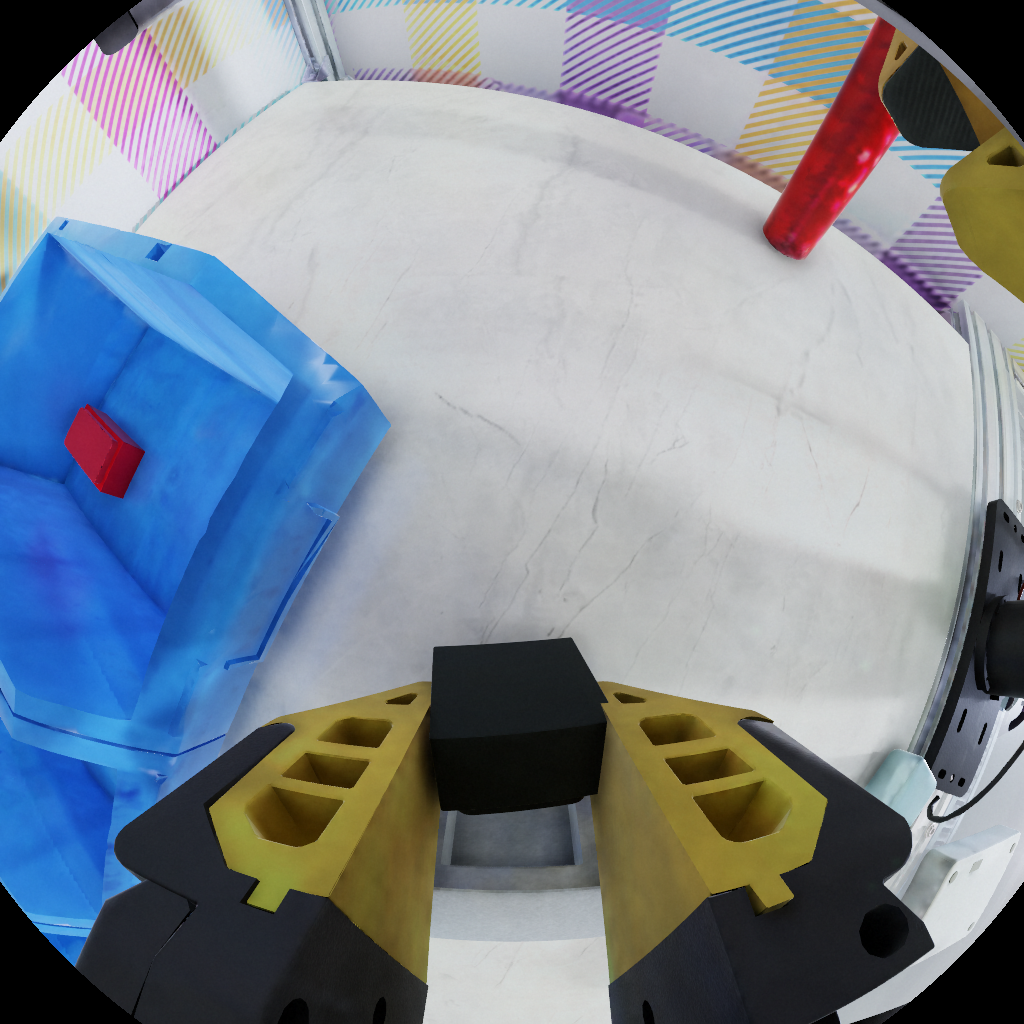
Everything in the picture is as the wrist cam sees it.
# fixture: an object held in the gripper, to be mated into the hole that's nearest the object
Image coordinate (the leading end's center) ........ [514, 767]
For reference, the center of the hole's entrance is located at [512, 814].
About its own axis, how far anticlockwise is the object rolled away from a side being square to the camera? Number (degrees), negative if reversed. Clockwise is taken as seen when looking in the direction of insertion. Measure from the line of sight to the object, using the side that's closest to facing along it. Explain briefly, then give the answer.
Across its leading end, its midline runs from [453, 772] to [572, 760]
Square to the camera, that would run from [454, 766] to [574, 765]
So it's rolled about 8° anticlockwise
Answer: +8

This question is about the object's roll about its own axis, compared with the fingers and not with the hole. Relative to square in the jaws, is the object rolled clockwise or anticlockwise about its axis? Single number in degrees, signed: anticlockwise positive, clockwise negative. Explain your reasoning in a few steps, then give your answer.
Across its leading end, its midline runs from [453, 772] to [572, 760]
Square in the fingers, that would run from [454, 766] to [574, 765]
So it's rolled about 8° anticlockwise
Answer: +8

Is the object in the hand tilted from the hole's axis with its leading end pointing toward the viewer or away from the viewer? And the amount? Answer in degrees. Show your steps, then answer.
Leading end at [514, 767]
20 mm back along its center line: [513, 698]
If it were straight, that would be at [513, 701]
The difference has a component of 3.5 px away from the viewer
At about 3.16 px/mm, that's 3.5 / 3.16 = 1.1 mm
Its rear end leans asin(1.1 / 20) = 3° that way, so its leading end points toward the viewer
Answer: 3° toward

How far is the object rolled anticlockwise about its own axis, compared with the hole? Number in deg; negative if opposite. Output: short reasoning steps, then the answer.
Across its leading end, its midline runs from [453, 772] to [572, 760]
Matched to the hole, that would run from [454, 766] to [574, 766]
So it's rolled about 8° anticlockwise
Answer: +8

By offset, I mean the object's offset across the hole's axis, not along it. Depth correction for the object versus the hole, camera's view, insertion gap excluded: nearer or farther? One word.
farther

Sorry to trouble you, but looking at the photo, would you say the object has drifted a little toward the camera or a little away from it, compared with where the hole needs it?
toward
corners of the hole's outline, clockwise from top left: [454, 768], [570, 767], [583, 864], [440, 864]
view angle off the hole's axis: 35°
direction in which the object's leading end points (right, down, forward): [0.01, 0.98, 0.20]
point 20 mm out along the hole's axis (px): [511, 766]
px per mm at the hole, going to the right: 3.9
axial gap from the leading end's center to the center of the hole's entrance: 21.5 mm
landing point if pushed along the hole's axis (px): [514, 820]
